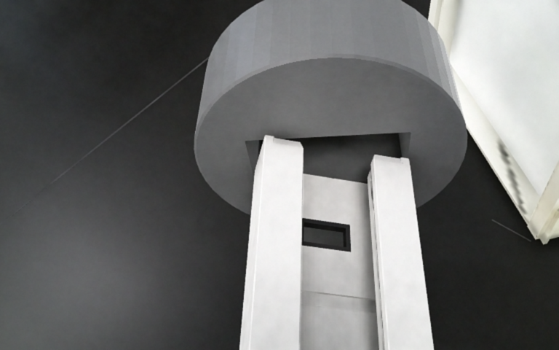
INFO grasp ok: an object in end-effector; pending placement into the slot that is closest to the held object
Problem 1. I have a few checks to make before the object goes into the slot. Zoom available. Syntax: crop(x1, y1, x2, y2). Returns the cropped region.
crop(210, 40, 520, 350)
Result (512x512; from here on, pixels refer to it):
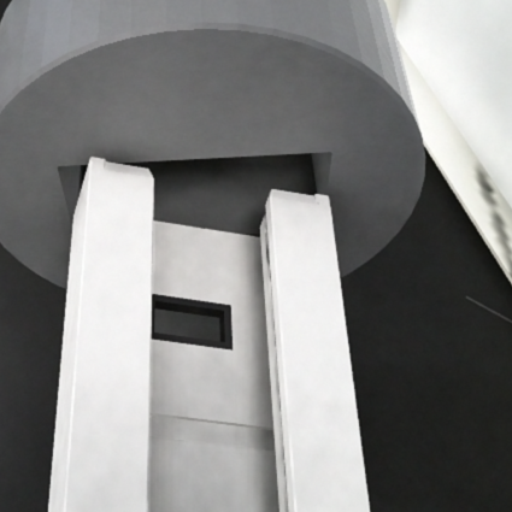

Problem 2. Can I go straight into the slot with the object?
Not yet. Roll the object 18° counterclockwise, as seen from its tail end. Then slide it straight in.

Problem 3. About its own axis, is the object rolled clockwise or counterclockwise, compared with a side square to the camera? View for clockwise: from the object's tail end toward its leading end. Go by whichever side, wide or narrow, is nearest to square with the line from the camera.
Clockwise
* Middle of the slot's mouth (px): [194, 199]
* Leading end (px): [198, 205]
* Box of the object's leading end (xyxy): [73, 155, 329, 249]
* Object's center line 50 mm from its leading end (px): [202, 441]
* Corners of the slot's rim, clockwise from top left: [56, 166], [332, 151], [322, 230], [75, 241]
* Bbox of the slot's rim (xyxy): [56, 151, 332, 241]
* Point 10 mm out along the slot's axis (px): [196, 239]
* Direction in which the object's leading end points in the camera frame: [0.04, -0.81, 0.58]
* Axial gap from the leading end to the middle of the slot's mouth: 1.4 mm
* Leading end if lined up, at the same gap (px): [194, 205]
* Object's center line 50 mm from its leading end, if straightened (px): [206, 438]
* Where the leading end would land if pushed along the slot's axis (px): [198, 200]
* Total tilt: 2°
